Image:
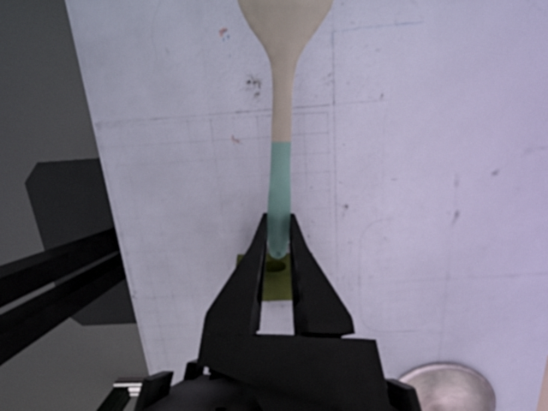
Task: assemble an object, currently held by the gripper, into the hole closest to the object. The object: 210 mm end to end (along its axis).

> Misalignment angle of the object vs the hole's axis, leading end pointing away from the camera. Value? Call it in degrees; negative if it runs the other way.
1
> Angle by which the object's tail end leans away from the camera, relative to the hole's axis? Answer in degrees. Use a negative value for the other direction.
-1
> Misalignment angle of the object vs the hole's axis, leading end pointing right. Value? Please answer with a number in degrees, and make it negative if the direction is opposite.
0
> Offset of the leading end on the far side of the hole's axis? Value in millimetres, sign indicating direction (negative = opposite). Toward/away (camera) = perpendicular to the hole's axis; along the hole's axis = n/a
5
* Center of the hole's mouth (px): (273, 266)
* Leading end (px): (277, 257)
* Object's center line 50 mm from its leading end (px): (279, 216)
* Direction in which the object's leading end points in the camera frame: [-0.01, 0.79, 0.61]
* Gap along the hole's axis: 7 mm
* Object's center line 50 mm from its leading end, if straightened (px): (279, 215)
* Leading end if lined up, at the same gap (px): (273, 261)
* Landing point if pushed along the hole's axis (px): (277, 262)
